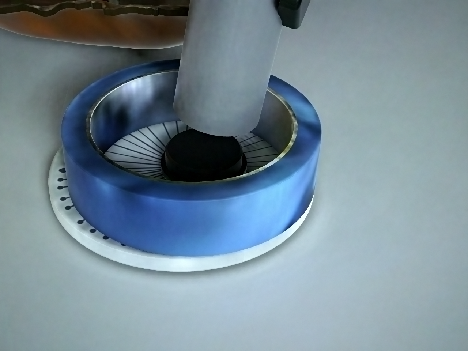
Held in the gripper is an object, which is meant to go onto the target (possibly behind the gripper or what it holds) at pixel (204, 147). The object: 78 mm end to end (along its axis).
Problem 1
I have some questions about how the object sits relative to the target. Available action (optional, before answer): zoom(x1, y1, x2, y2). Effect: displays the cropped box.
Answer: zoom(70, 0, 360, 290)
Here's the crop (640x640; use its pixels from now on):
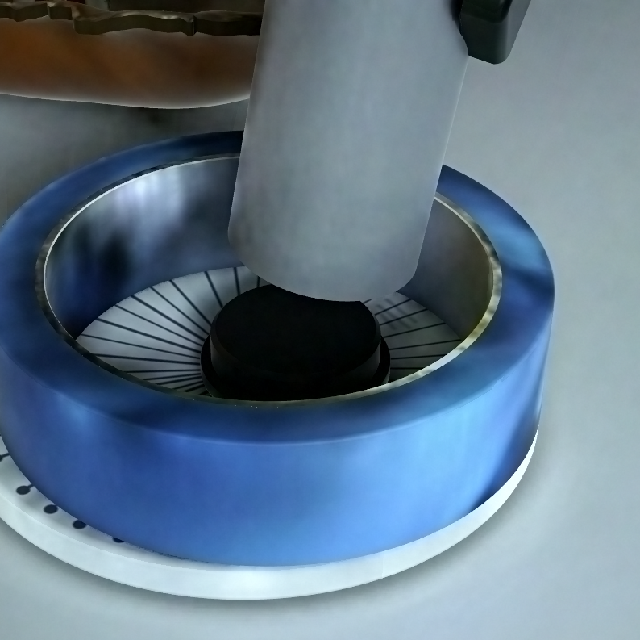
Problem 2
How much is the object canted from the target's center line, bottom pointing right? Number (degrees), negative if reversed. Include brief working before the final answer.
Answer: Bottom at (323, 244)
30 mm back along its center line: (357, 80)
If it were straight, that would be at (326, 77)
The difference has a component of 30.2 px right
At about 6.56 px/mm, that's 30.2 / 6.56 = 4.6 mm
Its upper end leans asin(4.6 / 30) = 9° that way, so its bottom points left
So: -9
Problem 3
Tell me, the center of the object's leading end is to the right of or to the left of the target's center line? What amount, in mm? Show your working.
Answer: Bottom at (323, 244), target at (295, 326)
Gap along the axis ≈ 20.0 mm
Pushed straight on, it lands at (321, 344)
Its miss has a component of 25.5 px right
Scale that way ≈ 5.82 px/mm
Offset = 25.5 / 5.82 = 4.4 mm
So: right, 4.4 mm
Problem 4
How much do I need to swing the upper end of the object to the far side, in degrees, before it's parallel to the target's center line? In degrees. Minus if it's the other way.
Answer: +1
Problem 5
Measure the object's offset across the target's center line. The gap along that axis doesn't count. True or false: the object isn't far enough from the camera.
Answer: True
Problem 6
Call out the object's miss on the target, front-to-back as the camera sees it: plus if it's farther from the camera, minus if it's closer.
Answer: -5.4 mm
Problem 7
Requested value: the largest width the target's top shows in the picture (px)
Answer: 173 px
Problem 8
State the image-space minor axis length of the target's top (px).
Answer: 98 px
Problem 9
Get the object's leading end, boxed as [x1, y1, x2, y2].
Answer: [227, 192, 417, 301]
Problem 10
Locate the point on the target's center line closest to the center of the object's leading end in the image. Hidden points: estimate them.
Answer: (296, 227)
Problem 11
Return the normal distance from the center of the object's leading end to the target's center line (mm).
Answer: 6.9 mm
